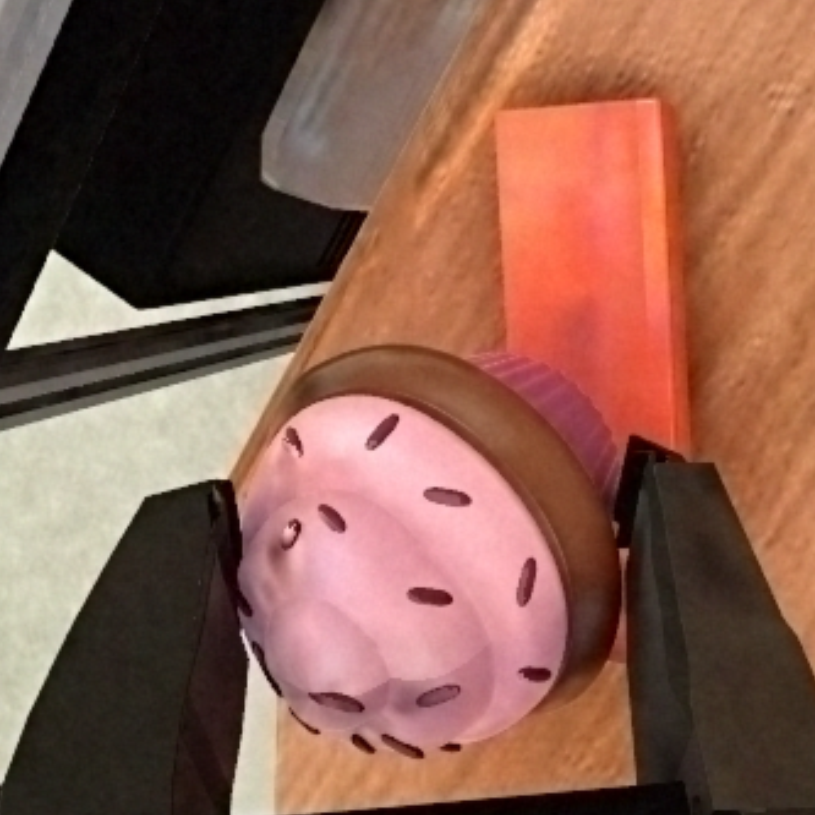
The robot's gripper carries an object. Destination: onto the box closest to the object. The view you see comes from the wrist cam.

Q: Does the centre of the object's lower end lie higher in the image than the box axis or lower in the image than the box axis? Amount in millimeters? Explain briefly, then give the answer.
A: Leading end at (526, 447), box at (589, 387)
Gap along the axis ≈ 22.8 mm
Pushed straight on, it lands at (566, 418)
Its miss has a component of 31.7 px toward the bottom of the picture
Scale that way ≈ 6.08 px/mm
Offset = 31.7 / 6.08 = 5.2 mm
=> Lower, 5.2 mm
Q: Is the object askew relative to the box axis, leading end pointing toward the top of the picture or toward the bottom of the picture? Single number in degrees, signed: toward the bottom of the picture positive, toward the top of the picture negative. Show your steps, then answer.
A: Leading end at (526, 447)
50 mm back along its center line: (304, 656)
If it were straight, that would be at (386, 553)
The difference has a component of 125.4 px toward the bottom of the picture
At about 9.4 px/mm, that's 125.4 / 9.4 = 13.3 mm
Its back end leans asin(13.3 / 50) = 15° that way, so its leading end points toward the top of the picture
=> -15
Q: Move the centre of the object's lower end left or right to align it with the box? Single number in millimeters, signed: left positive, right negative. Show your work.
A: Leading end at (526, 447), box at (589, 387)
Gap along the axis ≈ 22.8 mm
Pushed straight on, it lands at (566, 418)
Its miss has a component of 22.9 px left
Scale that way ≈ 5.99 px/mm
Offset = 22.9 / 5.99 = 3.8 mm
=> -3.8
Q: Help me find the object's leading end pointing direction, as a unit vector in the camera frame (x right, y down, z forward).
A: [0.49, -0.32, 0.81]
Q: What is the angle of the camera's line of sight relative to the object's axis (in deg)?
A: 41°
